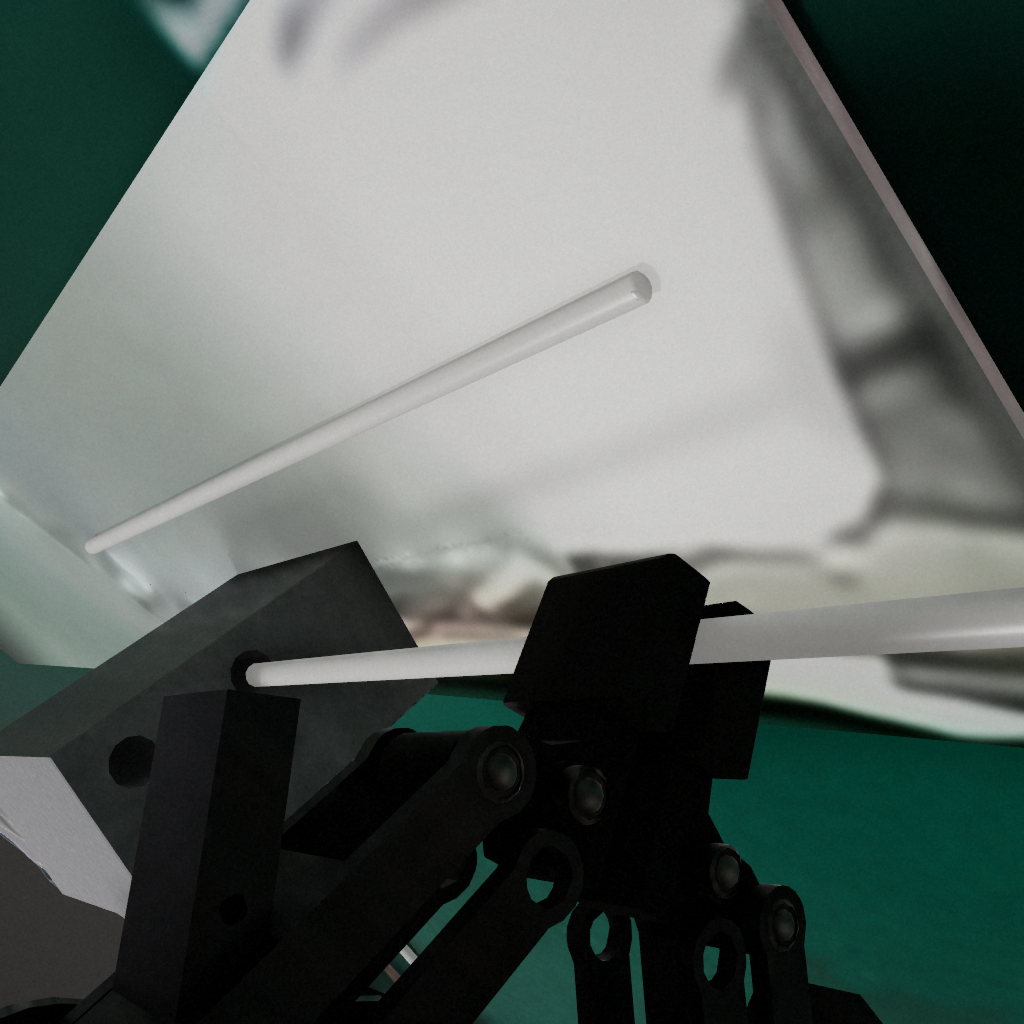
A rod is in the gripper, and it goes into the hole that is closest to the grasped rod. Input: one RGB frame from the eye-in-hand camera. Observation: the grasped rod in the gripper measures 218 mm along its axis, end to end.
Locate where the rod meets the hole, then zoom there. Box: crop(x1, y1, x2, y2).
crop(210, 590, 340, 720)
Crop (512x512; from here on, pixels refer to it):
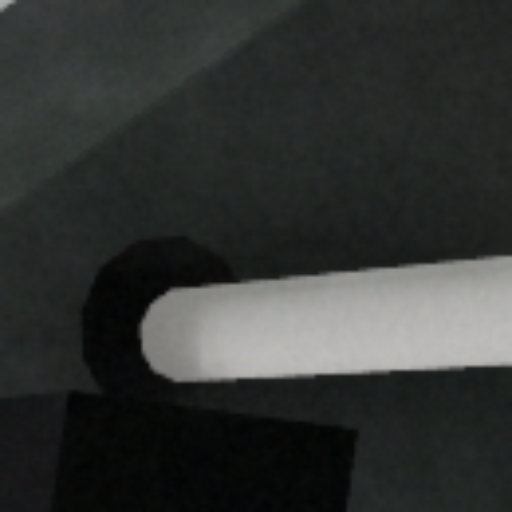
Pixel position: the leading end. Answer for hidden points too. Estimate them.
(179, 334)
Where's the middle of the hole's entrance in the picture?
(166, 328)
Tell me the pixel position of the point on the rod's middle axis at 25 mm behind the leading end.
(403, 318)
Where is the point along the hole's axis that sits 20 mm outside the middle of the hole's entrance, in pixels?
(366, 304)
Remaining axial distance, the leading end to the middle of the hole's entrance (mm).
1.6 mm
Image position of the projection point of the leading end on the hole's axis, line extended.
(181, 326)
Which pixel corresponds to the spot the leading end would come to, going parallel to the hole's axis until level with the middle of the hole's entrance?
(164, 336)
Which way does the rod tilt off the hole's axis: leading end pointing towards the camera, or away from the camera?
Away
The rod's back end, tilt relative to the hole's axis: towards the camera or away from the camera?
Towards
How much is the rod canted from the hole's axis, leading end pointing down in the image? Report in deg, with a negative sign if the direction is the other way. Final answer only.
-1
